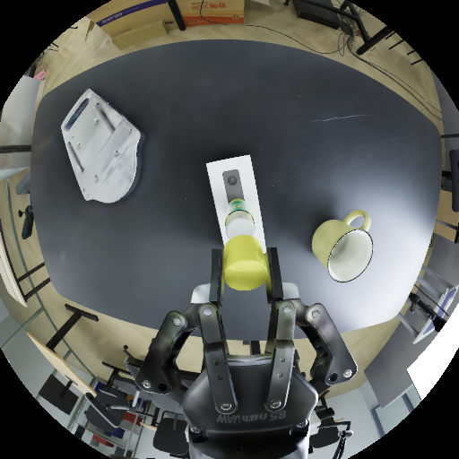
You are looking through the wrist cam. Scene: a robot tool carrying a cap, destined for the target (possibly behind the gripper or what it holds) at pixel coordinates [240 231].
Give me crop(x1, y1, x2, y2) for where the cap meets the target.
crop(180, 200, 280, 300)
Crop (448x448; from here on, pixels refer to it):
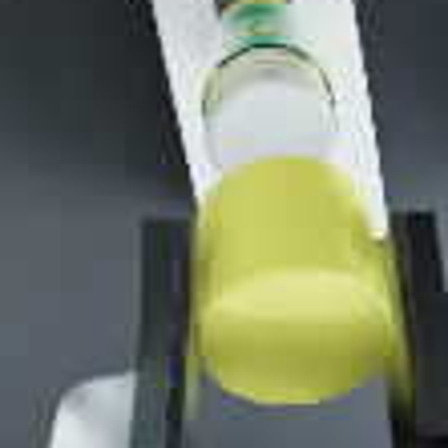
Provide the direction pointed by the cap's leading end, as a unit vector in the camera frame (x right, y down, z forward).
[0.00, -0.52, 0.85]
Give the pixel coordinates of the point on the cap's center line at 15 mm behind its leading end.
(288, 282)
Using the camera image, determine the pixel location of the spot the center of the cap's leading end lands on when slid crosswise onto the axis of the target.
(275, 174)
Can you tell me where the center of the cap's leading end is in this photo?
(282, 226)
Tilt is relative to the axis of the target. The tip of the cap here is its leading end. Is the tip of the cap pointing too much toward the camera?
Yes
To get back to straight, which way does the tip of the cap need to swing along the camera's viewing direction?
Away from the camera
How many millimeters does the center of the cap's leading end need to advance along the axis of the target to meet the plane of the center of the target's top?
Can't tell exactly from this far: roughly 8 to 25 mm. A closer look would settle it.
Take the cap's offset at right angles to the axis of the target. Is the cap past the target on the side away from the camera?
Yes
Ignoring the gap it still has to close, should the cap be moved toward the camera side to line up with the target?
Yes
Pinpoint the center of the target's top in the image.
(272, 141)
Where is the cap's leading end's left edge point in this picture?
(197, 234)
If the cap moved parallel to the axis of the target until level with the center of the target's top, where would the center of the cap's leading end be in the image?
(278, 188)
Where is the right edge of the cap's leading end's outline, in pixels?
(368, 216)
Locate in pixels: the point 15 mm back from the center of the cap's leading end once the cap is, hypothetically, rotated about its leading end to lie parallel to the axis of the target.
(286, 263)
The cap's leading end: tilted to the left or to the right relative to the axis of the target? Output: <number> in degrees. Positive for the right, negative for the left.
0
